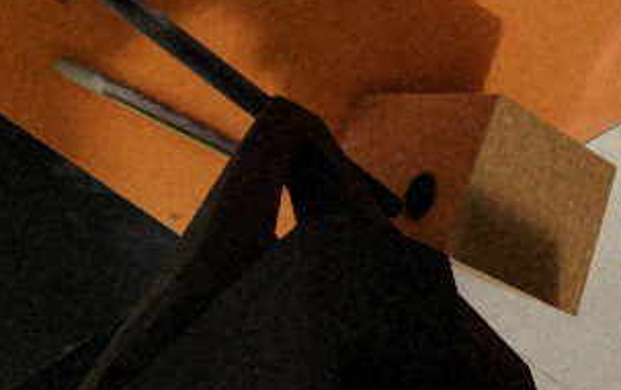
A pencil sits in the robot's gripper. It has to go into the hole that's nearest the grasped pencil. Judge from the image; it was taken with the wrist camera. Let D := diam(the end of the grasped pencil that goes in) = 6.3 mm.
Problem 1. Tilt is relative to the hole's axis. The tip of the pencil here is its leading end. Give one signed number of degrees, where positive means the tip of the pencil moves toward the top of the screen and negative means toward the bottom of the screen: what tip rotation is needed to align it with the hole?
10

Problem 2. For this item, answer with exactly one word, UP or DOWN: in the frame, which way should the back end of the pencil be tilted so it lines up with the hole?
DOWN

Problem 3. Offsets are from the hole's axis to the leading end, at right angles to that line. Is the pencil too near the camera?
Yes

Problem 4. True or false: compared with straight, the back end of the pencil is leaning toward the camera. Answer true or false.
false

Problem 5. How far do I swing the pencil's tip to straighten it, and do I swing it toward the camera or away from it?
11°, away from the camera

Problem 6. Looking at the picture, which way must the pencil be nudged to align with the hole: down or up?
Up
